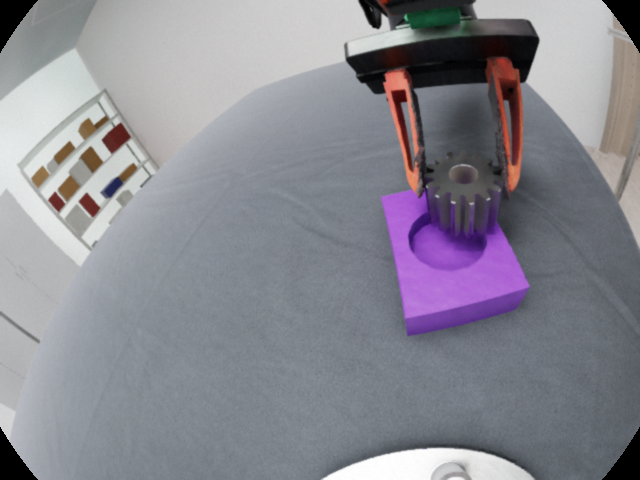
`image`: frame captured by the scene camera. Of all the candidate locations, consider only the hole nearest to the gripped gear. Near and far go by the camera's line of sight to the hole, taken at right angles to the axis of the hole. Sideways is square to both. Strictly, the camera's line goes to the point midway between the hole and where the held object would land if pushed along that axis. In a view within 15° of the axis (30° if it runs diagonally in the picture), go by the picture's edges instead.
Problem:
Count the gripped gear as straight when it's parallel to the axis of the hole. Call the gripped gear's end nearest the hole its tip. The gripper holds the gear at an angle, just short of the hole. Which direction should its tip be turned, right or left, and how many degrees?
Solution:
Left, 2 degrees
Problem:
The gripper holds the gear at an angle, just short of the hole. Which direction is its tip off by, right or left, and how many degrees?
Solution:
Right, 2 degrees
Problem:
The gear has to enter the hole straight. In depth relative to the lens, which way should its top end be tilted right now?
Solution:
Away from the lens
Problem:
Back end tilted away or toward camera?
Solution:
toward
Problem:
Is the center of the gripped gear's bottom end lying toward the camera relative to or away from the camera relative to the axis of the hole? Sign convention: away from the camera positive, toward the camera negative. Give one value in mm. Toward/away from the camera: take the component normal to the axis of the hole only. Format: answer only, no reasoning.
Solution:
14.4
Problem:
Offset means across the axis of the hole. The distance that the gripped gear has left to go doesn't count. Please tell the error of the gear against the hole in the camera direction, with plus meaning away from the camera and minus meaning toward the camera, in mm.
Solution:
+14.4 mm
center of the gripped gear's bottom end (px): (463, 209)
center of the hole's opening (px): (447, 236)
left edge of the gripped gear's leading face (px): (428, 208)
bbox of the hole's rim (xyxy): [408, 208, 486, 270]
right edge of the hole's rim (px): (487, 239)
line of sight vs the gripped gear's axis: 44°
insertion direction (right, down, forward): [0.34, 0.64, 0.69]
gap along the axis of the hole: 7.6 mm
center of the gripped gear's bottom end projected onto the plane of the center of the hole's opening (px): (463, 218)
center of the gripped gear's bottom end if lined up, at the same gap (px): (448, 226)
